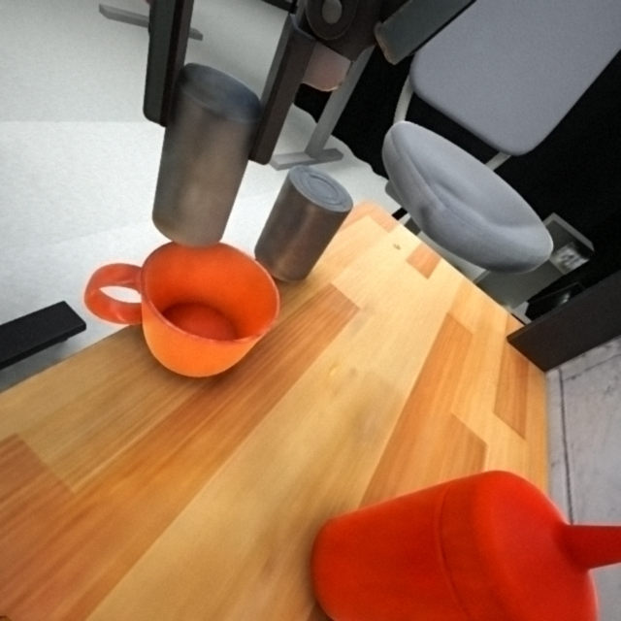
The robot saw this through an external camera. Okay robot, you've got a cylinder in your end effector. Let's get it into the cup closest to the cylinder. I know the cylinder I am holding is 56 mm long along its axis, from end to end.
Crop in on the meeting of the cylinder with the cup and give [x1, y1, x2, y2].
[0, 70, 380, 450]
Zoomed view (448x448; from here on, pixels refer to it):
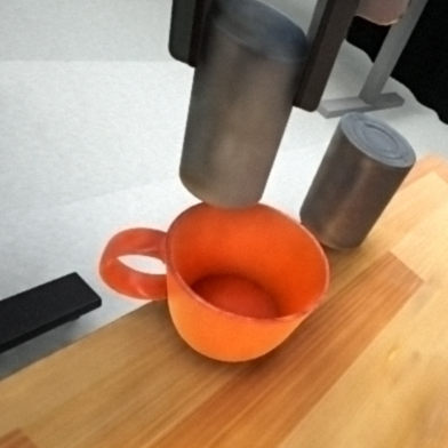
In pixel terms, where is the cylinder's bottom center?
[222, 182]
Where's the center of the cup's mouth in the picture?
[255, 254]
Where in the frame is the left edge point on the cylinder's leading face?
[180, 167]
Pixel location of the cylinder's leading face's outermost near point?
[212, 207]
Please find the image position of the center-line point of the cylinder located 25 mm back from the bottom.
[238, 120]
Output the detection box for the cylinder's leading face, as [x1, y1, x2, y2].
[178, 156, 262, 211]
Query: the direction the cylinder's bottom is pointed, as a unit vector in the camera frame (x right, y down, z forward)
[-0.44, 0.60, 0.67]
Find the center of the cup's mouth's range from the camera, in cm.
14.5 cm
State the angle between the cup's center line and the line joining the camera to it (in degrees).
44°
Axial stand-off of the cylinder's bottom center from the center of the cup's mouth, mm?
12 mm
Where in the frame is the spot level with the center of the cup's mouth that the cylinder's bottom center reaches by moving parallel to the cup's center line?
[216, 207]
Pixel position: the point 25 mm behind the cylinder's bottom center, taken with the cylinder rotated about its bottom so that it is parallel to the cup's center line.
[238, 120]
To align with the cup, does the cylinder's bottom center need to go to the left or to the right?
Right
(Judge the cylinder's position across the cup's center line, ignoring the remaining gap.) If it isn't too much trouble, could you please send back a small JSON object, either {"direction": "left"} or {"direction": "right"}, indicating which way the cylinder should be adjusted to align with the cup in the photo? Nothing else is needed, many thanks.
{"direction": "right"}
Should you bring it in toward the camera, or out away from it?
In toward the camera
